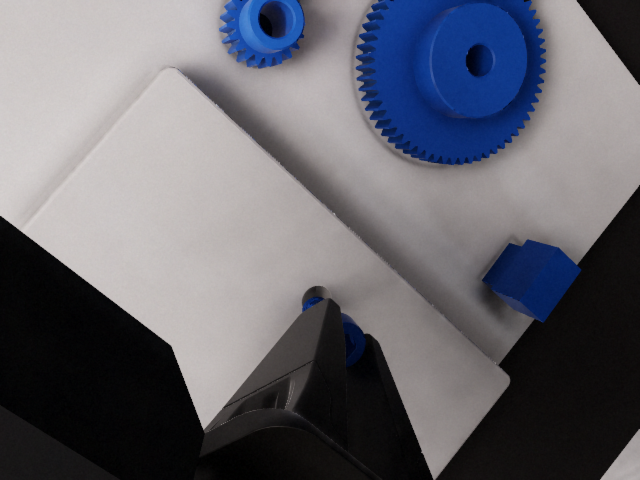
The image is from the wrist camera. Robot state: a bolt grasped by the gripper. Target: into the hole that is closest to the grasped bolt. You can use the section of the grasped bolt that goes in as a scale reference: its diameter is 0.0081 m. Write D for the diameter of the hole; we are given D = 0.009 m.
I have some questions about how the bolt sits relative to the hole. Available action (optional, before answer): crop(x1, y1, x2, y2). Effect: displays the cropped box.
crop(270, 250, 370, 350)
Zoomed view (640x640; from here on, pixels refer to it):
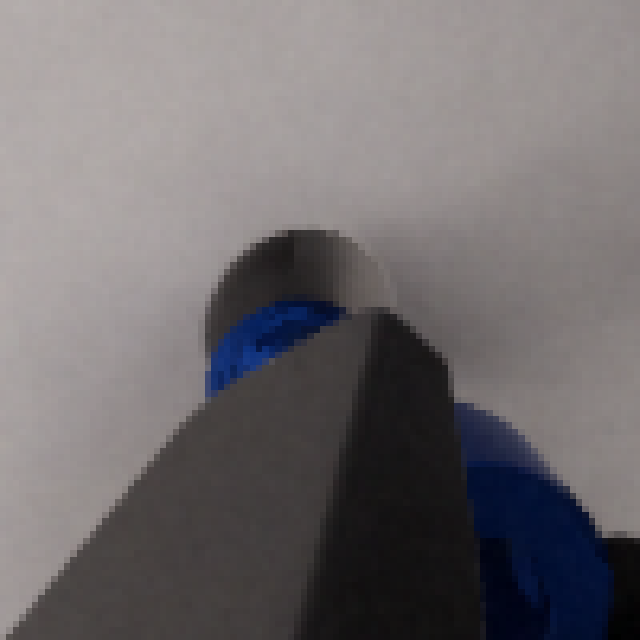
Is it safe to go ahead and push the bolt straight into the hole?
No. Swing the bolt's tail end 5 degrees right and 4 degrees up in the image, pivoting on its leading end. Move the bolt 1.2 mm right and 1.8 mm up in the image. Then push it straight in.
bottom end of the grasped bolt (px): [290, 378]
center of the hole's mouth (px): [301, 326]
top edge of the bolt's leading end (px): [292, 291]
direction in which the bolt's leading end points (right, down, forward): [-0.25, -0.24, 0.94]
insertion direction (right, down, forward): [-0.33, -0.17, 0.93]
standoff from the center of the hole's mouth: 2.1 mm
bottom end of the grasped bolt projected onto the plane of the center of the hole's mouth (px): [275, 366]
